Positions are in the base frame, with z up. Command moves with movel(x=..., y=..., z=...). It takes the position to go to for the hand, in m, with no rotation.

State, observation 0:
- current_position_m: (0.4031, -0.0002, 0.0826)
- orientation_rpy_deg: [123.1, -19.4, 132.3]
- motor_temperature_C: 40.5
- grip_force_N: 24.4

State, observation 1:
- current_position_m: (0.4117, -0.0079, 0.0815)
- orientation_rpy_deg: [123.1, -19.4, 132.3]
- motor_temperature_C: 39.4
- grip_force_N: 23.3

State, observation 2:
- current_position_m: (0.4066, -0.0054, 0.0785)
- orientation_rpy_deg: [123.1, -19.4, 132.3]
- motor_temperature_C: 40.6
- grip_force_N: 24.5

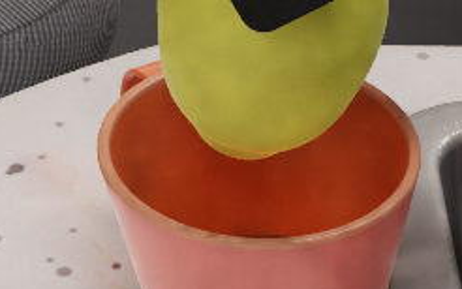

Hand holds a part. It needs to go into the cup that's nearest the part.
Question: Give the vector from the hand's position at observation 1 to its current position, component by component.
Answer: (-0.0051, 0.0025, -0.0030)
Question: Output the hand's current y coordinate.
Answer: -0.0054 m
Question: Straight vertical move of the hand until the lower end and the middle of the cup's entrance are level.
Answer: movel(x=0.4066, y=-0.0054, z=0.0779)
